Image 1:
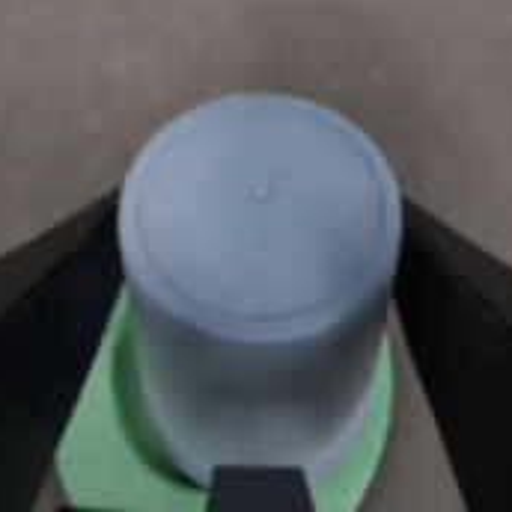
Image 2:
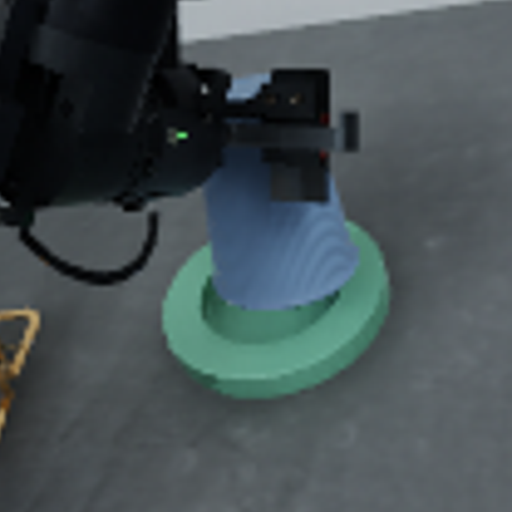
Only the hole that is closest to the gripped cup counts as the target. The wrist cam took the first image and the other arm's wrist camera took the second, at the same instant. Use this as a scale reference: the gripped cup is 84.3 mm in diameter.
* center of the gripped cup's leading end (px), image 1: (258,348)
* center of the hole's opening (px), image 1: (222,353)
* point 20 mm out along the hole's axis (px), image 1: (218,349)
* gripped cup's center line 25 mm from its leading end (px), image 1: (258,325)
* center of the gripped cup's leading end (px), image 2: (285,267)
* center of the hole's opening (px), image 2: (270,287)
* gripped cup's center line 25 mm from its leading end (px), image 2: (276,229)
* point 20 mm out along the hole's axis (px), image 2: (260,262)

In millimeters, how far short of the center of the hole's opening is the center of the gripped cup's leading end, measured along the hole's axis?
Unclear from this far: about 13 to 36 mm. A closer look would settle it.
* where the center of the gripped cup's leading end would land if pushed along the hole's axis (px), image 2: (292,288)
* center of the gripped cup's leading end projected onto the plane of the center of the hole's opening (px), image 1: (258,351)

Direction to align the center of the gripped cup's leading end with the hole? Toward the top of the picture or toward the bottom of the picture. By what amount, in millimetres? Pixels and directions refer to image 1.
0.5 mm down

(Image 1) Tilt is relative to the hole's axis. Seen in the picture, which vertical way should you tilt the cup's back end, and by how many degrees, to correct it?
Down, 12°

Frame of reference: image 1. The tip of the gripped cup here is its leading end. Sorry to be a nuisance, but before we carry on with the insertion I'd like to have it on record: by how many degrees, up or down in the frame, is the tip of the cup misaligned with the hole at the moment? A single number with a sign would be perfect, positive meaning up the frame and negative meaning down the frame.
-12°

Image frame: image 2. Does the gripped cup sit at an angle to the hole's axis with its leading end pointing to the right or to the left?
left

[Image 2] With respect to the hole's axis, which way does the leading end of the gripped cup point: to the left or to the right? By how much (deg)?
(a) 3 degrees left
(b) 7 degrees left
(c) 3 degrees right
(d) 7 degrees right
b
